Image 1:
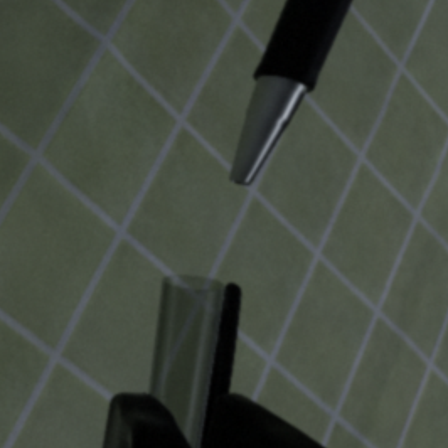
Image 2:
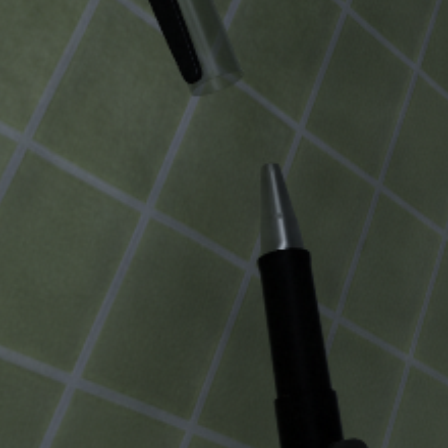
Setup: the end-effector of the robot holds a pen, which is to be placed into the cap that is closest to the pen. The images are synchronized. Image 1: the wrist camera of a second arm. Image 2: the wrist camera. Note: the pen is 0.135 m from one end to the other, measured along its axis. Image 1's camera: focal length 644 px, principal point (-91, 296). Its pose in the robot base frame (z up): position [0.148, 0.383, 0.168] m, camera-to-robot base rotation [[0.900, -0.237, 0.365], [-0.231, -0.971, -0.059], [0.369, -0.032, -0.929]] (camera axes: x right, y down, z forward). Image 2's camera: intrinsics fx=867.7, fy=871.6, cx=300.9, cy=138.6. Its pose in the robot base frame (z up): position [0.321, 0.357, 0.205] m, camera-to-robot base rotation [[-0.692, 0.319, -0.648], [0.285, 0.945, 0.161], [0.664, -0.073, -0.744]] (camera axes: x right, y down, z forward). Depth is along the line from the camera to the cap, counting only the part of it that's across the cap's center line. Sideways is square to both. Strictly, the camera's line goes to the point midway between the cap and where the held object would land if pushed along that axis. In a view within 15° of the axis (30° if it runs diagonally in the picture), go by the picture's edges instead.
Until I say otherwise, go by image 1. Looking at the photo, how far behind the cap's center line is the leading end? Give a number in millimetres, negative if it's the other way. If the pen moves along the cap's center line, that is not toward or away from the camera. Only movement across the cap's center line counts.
-3
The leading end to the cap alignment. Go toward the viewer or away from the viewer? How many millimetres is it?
3 mm away
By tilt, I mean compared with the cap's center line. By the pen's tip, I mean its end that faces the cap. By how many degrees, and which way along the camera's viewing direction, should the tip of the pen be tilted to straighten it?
12° away from the camera
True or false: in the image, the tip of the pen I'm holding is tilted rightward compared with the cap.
False
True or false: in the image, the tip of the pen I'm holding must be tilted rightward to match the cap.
True
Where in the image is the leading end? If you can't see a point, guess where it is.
(238, 183)
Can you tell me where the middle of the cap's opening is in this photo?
(193, 282)
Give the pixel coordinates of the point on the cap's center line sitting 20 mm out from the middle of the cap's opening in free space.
(210, 161)
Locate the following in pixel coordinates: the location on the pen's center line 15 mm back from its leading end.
(281, 86)
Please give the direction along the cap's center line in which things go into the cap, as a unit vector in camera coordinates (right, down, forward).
[-0.01, 0.96, 0.28]
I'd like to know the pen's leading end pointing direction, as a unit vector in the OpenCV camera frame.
[-0.32, 0.93, 0.19]
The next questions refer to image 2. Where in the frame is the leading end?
(269, 165)
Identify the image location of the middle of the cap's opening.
(217, 84)
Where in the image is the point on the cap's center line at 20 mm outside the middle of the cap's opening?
(260, 192)
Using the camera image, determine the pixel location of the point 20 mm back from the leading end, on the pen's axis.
(287, 285)
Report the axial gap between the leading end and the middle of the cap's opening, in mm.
17
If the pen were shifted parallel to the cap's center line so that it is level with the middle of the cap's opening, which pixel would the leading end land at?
(232, 71)
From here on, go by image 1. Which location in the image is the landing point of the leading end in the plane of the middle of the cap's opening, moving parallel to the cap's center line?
(222, 290)
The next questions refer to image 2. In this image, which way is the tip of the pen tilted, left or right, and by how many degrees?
Right, 12 degrees
